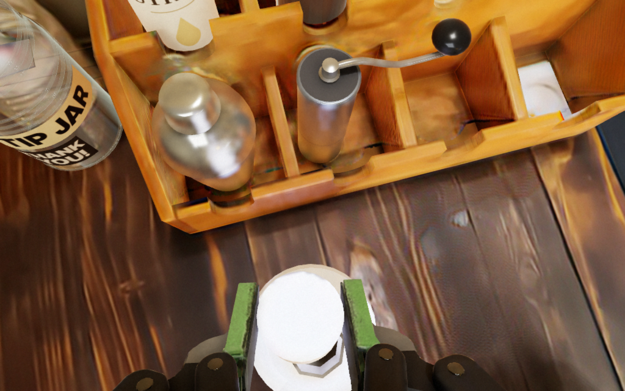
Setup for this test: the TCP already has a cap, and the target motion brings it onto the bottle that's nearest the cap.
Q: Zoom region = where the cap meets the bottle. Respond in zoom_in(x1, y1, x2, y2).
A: zoom_in(210, 220, 380, 390)
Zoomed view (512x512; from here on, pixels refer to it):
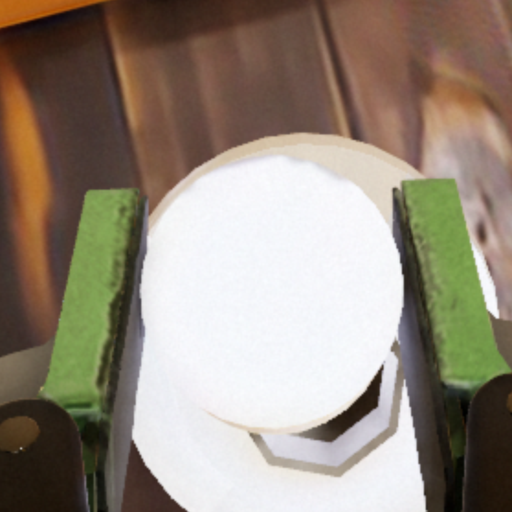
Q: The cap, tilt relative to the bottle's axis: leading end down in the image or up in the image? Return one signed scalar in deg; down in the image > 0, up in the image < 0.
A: 13
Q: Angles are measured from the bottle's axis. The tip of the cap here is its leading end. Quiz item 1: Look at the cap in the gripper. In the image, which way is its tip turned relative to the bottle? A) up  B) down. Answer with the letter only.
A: B
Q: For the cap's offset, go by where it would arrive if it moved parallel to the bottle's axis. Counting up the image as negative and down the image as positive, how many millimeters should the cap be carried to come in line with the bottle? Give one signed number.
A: +11.8 mm
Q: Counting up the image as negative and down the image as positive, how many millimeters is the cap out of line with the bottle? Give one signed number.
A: -11.8 mm
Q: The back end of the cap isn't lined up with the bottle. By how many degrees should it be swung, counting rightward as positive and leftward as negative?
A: +2°
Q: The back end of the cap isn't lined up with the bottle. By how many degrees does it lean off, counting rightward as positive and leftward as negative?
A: -2°
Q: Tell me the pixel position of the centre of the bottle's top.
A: [318, 380]
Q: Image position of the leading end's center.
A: [275, 305]
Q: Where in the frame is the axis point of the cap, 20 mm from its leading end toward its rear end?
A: [271, 282]
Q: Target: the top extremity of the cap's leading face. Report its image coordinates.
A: [276, 187]
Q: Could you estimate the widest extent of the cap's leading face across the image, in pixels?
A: 246 px
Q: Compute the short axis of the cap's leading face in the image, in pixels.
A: 233 px
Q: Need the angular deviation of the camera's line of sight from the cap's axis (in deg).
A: 8 deg
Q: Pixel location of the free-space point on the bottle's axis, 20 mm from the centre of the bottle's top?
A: [323, 403]
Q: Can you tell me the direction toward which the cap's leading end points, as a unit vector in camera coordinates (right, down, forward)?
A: [0.00, 0.45, 0.90]
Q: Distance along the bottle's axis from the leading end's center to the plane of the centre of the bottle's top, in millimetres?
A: Can't tell exactly when looking along the axis: roughly 0 to 20 mm. A look from the side would settle it.
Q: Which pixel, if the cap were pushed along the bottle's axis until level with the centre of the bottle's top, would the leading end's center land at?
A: [275, 297]
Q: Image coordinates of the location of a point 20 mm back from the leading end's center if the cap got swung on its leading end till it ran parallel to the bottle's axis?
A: [275, 320]
